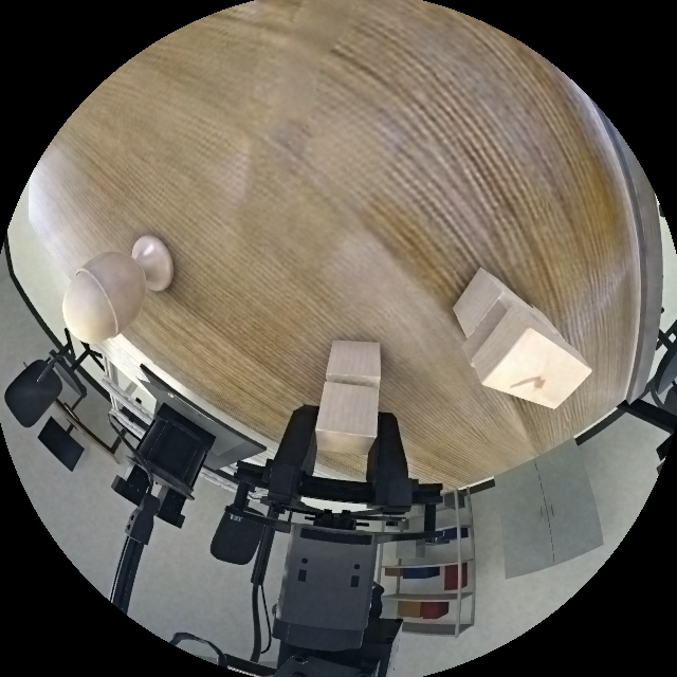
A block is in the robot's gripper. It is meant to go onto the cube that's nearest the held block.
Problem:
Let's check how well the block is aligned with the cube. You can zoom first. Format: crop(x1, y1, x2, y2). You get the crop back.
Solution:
crop(280, 350, 410, 480)
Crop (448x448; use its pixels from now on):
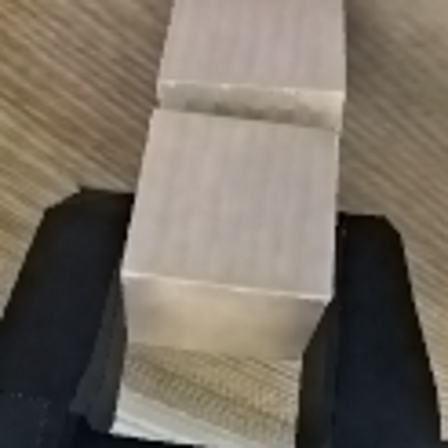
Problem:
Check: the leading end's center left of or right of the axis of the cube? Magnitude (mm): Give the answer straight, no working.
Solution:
1.6 mm left
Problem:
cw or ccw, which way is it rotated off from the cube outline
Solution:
cw
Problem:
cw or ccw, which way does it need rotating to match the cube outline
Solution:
ccw
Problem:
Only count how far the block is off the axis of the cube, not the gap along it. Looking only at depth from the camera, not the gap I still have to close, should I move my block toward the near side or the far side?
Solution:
Toward the near side.
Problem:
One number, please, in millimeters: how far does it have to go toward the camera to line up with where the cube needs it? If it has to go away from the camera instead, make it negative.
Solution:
+2.2 mm
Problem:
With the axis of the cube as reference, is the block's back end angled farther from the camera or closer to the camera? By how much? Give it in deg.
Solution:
7° farther
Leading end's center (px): (237, 163)
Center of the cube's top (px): (249, 148)
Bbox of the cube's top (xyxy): [155, 80, 347, 205]
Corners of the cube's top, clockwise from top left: (155, 80), (347, 92), (330, 205), (166, 193)
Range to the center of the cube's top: 14.0 cm
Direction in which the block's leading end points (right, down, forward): [0.12, -0.70, 0.71]
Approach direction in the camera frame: [0.12, -0.61, 0.78]
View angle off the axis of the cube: 51°
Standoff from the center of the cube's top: 1.8 mm
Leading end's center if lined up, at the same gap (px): (248, 156)
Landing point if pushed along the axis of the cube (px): (238, 155)
